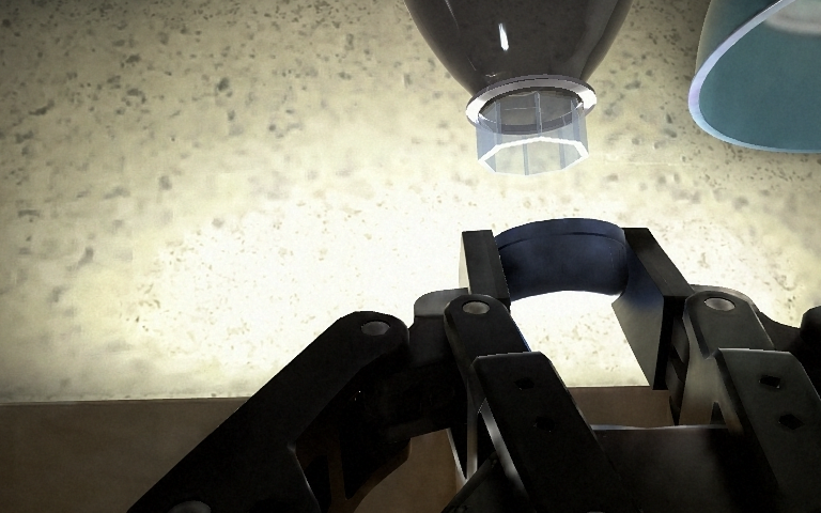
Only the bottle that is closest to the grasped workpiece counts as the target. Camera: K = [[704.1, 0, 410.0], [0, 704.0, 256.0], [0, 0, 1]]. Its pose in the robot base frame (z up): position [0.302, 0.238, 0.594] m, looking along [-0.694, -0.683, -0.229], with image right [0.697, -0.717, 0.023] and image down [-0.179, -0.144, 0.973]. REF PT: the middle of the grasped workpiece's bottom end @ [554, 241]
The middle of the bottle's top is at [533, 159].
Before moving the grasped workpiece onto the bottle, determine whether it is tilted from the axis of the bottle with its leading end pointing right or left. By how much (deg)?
1° left
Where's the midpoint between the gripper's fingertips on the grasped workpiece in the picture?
[550, 265]
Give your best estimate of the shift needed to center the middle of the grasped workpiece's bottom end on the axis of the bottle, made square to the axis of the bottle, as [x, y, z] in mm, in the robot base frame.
[-3.1, 1.8, 0.0]
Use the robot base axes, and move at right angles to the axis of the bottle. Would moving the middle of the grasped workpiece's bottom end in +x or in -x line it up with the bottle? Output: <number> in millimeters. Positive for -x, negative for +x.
3.1
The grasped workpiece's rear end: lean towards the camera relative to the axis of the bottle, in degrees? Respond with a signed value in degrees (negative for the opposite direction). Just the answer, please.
4
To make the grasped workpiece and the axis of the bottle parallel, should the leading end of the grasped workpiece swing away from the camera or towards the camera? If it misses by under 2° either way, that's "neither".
Towards
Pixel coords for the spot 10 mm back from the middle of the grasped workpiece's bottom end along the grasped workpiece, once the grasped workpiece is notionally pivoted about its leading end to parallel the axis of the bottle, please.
[557, 282]
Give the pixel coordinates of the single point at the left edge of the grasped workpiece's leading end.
[486, 247]
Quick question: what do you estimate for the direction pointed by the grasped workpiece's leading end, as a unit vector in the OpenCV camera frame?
[-0.03, -0.95, 0.30]
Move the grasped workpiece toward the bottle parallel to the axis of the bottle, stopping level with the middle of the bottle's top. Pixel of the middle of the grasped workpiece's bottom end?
[548, 157]
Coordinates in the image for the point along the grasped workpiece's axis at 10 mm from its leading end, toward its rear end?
[558, 281]
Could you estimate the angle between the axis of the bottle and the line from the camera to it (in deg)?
69
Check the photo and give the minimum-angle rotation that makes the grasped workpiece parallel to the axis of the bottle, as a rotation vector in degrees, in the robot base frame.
[3, -4, 0]
